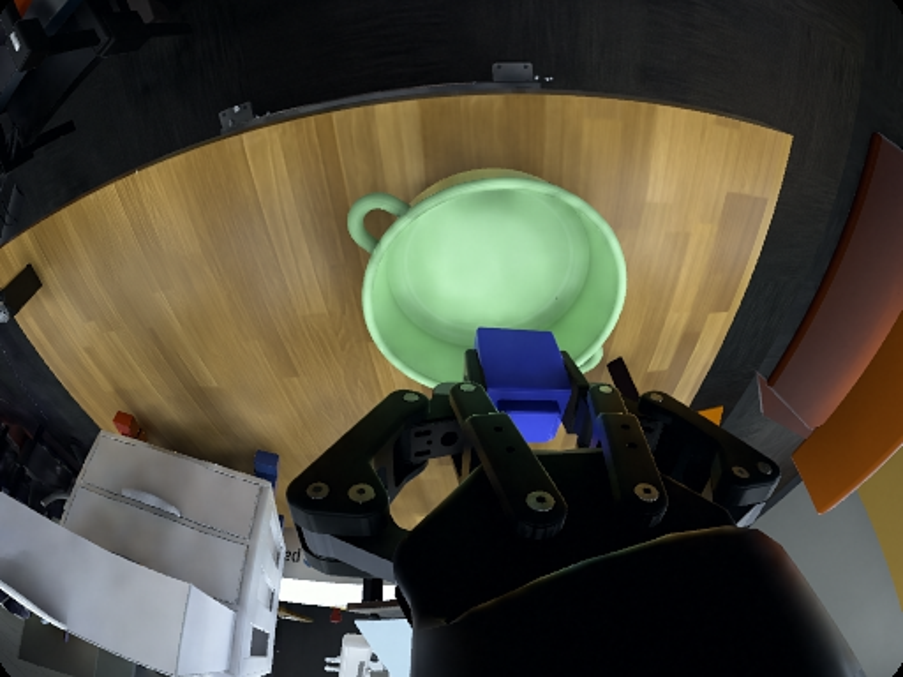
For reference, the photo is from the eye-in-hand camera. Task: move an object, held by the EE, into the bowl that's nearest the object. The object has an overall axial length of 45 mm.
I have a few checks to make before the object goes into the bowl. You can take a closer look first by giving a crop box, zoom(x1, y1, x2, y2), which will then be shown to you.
zoom(250, 50, 690, 490)
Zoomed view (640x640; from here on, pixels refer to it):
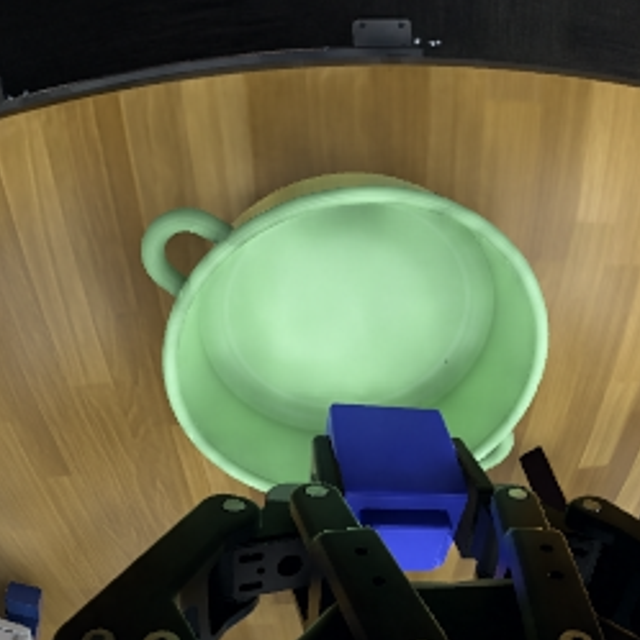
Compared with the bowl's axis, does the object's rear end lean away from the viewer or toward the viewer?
toward
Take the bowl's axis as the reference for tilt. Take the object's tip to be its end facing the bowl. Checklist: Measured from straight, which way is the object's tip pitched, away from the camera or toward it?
The tip is pitched 5° away from the camera.
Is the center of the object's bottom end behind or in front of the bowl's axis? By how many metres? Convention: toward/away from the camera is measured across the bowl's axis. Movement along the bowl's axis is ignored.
in front, 0.0075 m
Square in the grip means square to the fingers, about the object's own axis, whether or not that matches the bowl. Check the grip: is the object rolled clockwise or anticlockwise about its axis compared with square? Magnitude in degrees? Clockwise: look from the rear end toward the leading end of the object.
clockwise, 3°
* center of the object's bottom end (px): x=377, y=443
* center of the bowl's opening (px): x=362, y=380
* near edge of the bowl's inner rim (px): x=321, y=208
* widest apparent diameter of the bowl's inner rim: 367 px
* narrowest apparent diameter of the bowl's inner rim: 294 px
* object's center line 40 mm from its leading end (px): x=397, y=535
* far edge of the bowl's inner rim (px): x=386, y=496
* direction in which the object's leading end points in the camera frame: [-0.03, -0.60, 0.80]
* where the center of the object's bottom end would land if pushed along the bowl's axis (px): x=360, y=365
